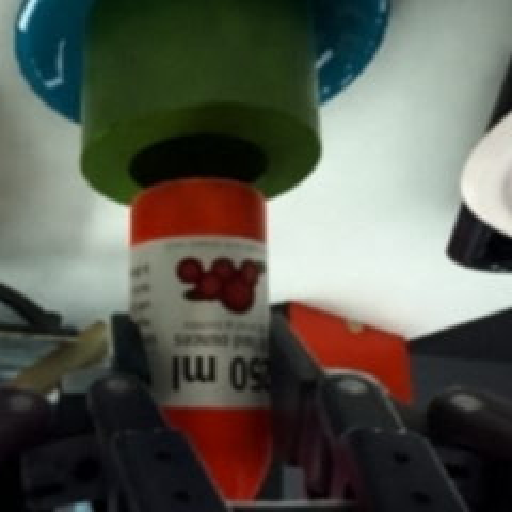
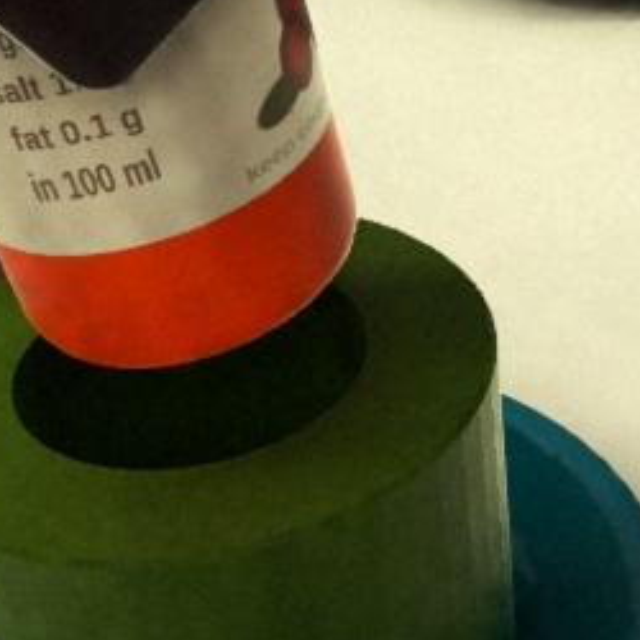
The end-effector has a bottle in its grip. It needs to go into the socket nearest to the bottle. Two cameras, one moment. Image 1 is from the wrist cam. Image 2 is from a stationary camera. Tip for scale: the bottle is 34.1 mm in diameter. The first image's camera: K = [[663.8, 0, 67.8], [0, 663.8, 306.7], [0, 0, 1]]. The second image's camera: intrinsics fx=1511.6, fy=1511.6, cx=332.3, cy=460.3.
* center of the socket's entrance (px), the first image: (196, 168)
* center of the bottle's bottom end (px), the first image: (196, 195)
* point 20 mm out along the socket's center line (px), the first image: (198, 240)
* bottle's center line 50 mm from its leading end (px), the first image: (198, 394)
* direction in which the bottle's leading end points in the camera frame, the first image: [0.02, -0.99, 0.13]
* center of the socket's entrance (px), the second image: (189, 356)
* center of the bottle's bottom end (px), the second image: (196, 274)
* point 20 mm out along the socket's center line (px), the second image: (150, 177)
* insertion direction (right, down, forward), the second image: [0.12, 0.78, 0.62]
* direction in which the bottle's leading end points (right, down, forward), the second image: [0.24, 0.73, 0.64]
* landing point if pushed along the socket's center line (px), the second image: (211, 347)
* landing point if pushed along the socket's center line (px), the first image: (196, 164)

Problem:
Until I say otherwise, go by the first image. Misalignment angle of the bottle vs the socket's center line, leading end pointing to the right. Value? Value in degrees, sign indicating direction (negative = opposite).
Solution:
0

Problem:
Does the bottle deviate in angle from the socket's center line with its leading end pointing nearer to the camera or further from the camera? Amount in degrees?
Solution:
nearer, 7 degrees

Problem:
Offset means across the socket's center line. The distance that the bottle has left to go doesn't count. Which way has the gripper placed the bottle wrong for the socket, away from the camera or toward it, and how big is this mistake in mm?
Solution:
Toward the camera, 2.5 mm.

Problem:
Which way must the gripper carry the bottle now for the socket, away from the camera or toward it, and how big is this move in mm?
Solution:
Away from the camera, 2.5 mm.

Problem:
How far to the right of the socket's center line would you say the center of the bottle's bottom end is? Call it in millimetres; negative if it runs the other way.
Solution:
-0.1

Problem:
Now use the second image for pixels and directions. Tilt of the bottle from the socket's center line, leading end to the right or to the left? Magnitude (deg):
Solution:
right, 7 degrees

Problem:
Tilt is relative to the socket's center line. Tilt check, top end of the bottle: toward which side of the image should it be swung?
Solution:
Right
